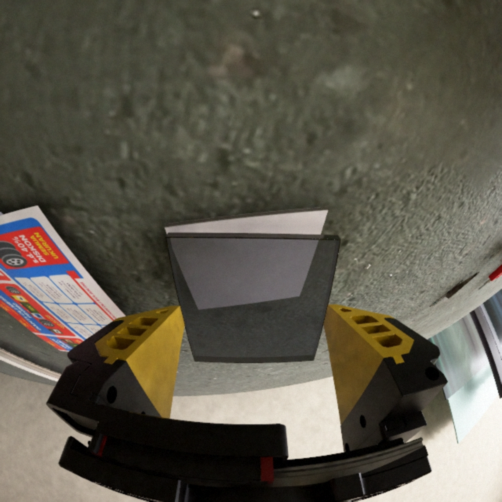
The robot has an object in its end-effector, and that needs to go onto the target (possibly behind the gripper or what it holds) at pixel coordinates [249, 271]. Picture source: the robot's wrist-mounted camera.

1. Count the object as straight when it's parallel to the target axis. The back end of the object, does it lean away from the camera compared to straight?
No

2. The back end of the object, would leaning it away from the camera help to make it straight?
Yes

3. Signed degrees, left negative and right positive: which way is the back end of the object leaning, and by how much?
-6°

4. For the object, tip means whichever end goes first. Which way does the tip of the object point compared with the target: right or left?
Right
